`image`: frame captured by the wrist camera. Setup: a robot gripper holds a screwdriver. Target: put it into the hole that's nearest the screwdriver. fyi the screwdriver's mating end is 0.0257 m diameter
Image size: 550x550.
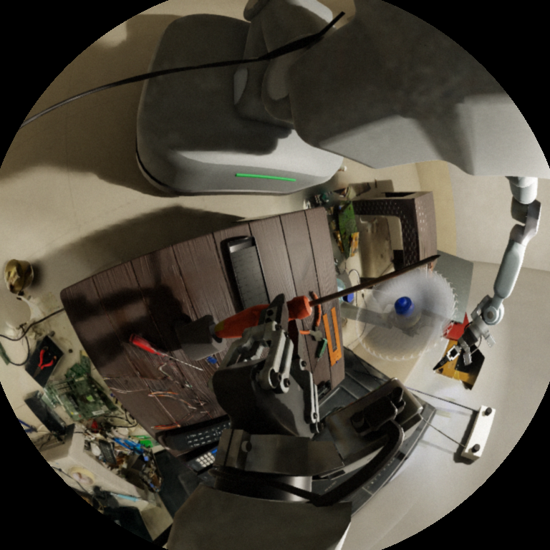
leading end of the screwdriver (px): (217, 331)
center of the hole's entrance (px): (215, 332)
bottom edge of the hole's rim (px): (220, 342)
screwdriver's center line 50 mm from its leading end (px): (254, 321)
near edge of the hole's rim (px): (211, 334)
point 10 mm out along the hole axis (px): (222, 329)
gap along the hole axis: 2.7 mm
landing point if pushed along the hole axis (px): (215, 332)

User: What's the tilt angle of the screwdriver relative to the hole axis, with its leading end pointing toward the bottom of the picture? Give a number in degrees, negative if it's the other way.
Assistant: -7

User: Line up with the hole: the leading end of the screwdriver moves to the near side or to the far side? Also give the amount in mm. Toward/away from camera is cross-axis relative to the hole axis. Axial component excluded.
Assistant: Hard to tell from this view: somewhere between 7.0 mm to the near side and 6.0 mm to the far side. A closer look or another angle would help.

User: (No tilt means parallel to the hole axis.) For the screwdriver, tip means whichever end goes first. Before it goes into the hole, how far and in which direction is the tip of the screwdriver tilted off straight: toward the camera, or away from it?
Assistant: 12° away from the camera
